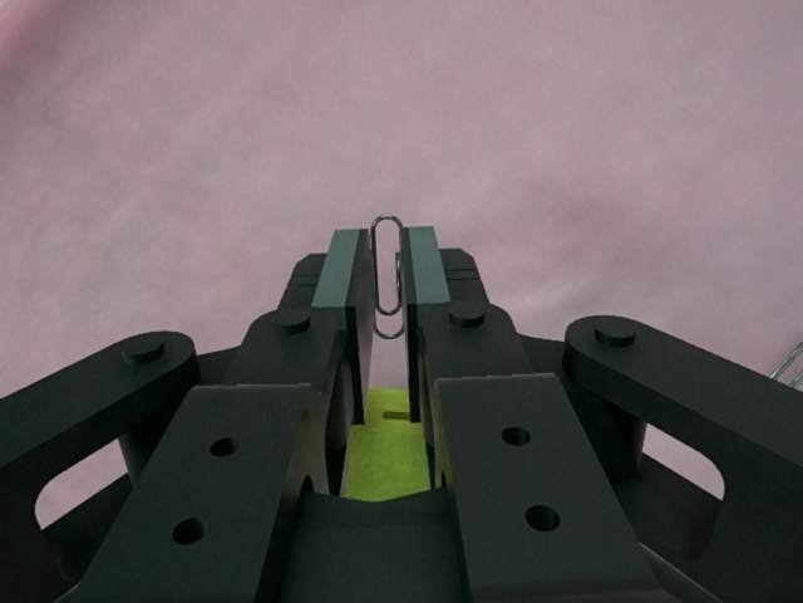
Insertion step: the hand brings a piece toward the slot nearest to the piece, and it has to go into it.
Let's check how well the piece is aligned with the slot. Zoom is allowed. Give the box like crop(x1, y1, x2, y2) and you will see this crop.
crop(220, 200, 510, 490)
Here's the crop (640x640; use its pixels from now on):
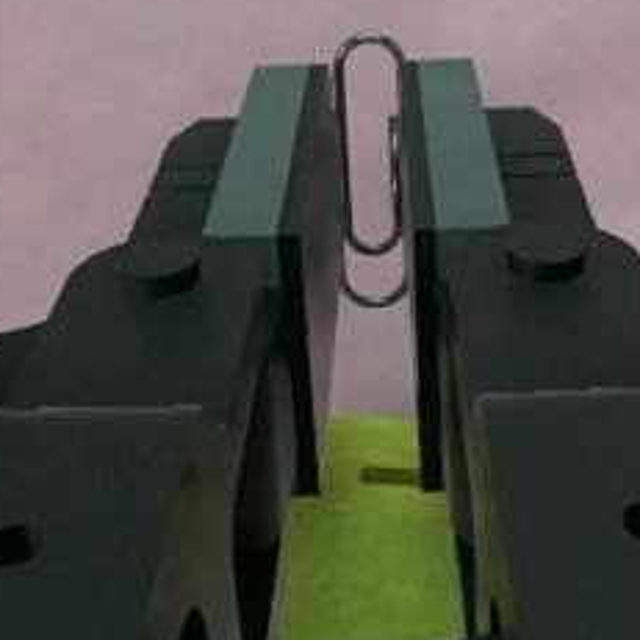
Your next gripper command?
Tilt the piece's rear end 3 degrees toward the camera, pivoting on its leading end. Roll it 9 degrees clockwise, as seen from its rear end. Shift the piece 2.3 mm right and 6.7 mm toward the camera. Then guide it straight in.
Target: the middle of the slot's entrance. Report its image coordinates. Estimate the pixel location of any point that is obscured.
[405, 477]
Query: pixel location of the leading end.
[376, 308]
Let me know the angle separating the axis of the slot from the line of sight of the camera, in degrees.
53 degrees
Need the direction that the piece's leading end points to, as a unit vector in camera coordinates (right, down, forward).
[0.03, 0.92, 0.39]
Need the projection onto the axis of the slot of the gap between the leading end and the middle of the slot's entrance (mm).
16.0 mm
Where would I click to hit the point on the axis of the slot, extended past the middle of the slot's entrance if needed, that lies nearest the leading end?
[401, 341]
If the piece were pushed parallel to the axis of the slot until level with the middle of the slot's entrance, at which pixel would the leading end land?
[382, 439]
